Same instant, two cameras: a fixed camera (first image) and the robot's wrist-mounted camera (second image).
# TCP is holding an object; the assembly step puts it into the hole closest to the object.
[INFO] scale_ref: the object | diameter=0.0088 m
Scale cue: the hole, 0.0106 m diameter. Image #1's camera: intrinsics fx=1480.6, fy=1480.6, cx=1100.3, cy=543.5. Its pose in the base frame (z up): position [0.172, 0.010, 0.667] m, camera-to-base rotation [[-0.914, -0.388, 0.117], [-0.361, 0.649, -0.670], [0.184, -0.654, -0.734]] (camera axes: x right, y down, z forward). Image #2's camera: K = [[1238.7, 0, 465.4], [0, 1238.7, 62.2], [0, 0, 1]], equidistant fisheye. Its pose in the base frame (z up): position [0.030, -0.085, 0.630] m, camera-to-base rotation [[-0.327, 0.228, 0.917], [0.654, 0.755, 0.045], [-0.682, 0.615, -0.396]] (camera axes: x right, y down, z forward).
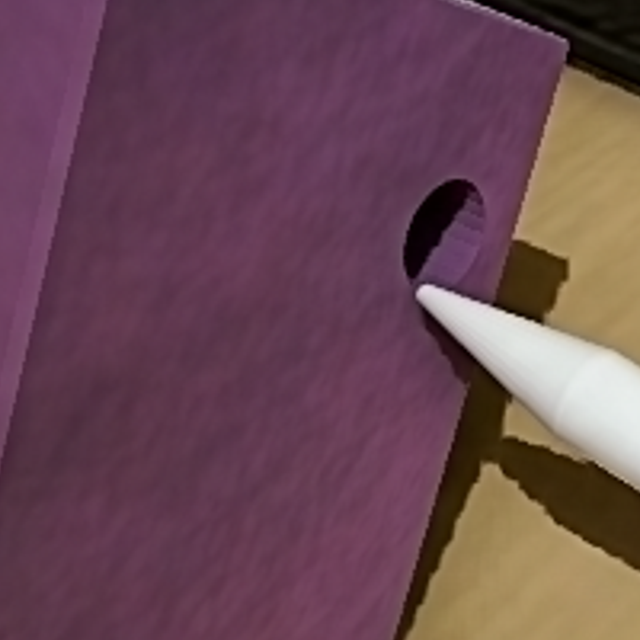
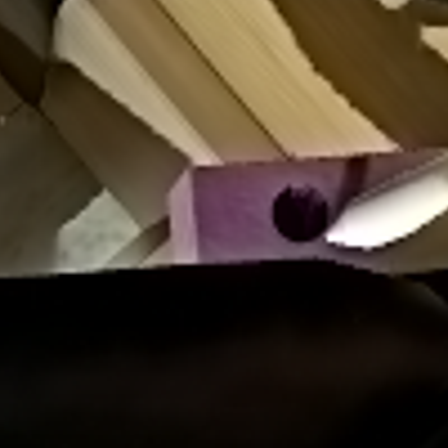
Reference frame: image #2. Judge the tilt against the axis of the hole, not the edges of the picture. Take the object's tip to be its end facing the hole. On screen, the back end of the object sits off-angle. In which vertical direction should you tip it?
Down

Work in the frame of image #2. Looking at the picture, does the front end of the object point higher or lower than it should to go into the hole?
lower

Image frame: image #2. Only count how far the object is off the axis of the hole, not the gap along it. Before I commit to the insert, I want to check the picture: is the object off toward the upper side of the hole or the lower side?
It's off toward the lower side in the picture.

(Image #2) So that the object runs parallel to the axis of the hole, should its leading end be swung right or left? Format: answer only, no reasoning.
Right

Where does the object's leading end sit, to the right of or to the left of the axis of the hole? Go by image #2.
Right

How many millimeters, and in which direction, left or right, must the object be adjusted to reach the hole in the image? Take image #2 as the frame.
4.8 mm, left
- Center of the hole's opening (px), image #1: (445, 237)
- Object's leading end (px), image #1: (420, 290)
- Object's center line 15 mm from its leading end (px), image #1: (568, 383)
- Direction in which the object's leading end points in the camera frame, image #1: [-0.85, -0.53, 0.03]
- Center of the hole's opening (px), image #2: (300, 213)
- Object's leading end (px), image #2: (329, 237)
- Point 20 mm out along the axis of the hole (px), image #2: (324, 200)
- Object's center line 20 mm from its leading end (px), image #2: (374, 218)
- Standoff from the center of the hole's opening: 2.3 mm
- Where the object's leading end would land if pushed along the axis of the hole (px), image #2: (326, 238)
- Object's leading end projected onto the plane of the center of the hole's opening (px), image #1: (396, 280)
